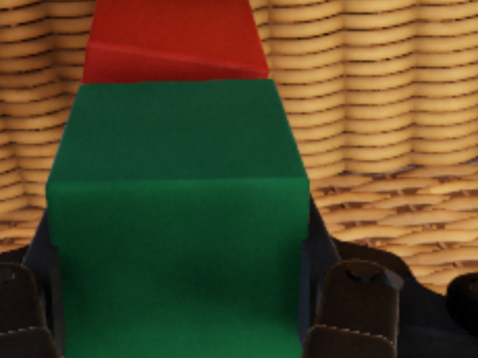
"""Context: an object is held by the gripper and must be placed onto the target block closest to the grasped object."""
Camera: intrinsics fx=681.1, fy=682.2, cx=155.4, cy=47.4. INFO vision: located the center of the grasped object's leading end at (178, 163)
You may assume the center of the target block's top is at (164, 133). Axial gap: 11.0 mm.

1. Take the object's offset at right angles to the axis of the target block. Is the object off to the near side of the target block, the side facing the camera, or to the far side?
far
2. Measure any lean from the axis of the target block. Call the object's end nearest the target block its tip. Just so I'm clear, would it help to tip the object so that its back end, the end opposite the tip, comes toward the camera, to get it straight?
No
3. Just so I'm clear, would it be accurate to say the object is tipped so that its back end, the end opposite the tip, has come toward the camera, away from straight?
Yes
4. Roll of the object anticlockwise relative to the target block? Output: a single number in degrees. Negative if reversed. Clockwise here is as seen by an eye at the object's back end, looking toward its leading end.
12
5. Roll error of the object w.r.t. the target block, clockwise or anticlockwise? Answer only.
Anticlockwise
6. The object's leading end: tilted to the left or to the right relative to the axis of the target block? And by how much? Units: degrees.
Right, 1 degree
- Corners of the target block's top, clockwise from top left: (86, 41), (272, 68), (232, 213), (66, 191)
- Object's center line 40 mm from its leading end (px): (179, 258)
